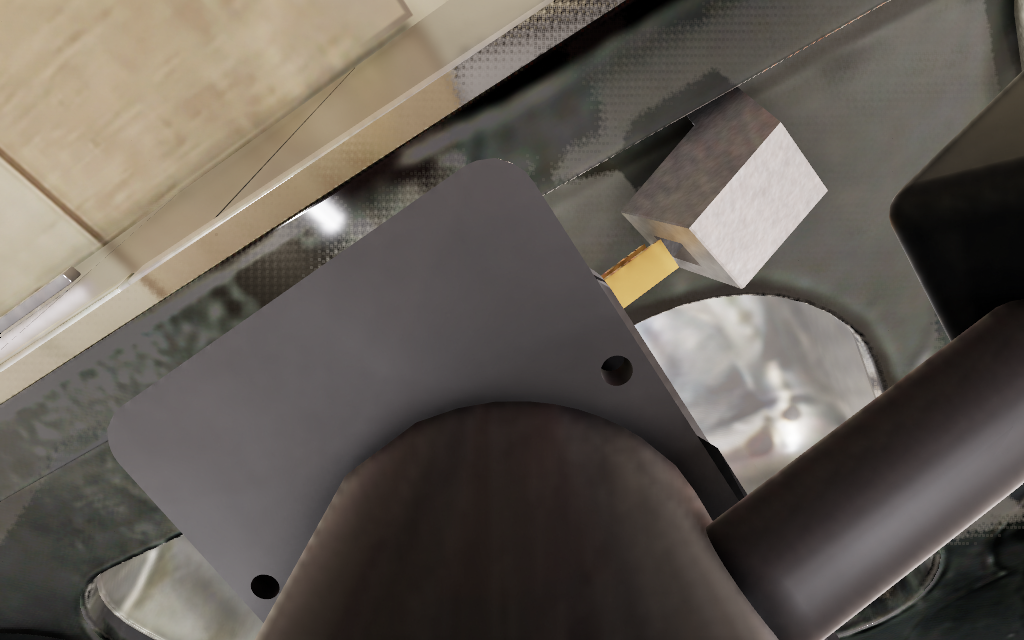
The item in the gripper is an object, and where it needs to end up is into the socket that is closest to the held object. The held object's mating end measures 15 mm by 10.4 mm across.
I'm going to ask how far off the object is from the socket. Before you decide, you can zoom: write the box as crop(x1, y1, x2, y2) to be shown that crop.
crop(600, 220, 740, 360)
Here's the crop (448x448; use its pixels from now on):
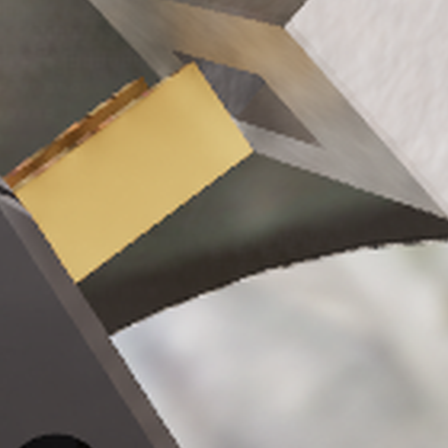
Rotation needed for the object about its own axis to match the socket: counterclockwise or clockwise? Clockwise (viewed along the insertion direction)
clockwise
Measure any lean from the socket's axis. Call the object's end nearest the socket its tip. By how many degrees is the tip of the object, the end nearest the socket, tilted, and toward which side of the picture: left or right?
12° to the right
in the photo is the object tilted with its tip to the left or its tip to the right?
right
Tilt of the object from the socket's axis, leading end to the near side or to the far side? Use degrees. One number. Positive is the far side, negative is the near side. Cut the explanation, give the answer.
10
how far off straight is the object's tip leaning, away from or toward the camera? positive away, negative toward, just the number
+10°
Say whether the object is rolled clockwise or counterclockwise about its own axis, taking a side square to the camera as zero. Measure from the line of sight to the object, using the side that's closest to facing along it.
clockwise
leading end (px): (191, 114)
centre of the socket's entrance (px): (246, 98)
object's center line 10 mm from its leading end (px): (113, 171)
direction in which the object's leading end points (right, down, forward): [0.80, -0.59, 0.13]
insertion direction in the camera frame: [0.65, -0.76, -0.01]
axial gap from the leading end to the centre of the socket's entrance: 5 mm
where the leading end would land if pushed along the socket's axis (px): (221, 78)
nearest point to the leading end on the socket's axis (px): (215, 133)
